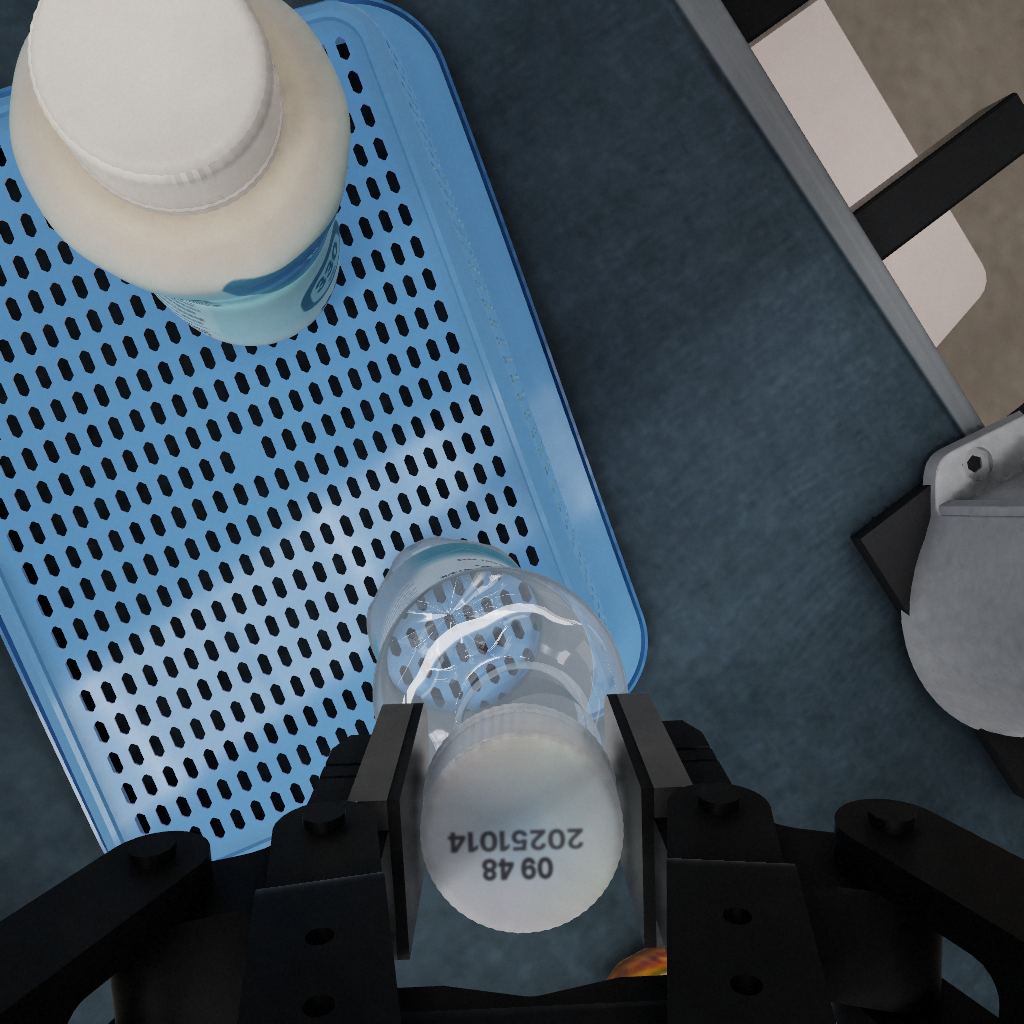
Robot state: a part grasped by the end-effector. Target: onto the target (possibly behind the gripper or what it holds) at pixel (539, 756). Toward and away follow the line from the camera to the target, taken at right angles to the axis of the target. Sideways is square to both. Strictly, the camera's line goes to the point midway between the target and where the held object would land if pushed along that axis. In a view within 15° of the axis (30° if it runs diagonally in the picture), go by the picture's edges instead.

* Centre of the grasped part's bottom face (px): (520, 799)
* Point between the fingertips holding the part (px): (518, 770)
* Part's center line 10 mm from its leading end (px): (521, 822)
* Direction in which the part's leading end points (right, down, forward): [0.00, -0.04, 1.00]
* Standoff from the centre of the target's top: 33.2 mm
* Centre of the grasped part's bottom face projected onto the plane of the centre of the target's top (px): (488, 735)

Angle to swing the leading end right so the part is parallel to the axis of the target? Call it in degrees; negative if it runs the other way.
-8

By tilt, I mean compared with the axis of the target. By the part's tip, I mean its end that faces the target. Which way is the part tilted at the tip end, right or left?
Right

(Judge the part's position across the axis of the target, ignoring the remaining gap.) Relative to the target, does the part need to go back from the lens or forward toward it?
Back from the lens, 9.0 mm.

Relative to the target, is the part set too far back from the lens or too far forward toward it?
Too far forward toward the lens, 9.0 mm.

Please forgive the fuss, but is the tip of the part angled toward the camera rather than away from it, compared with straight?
No
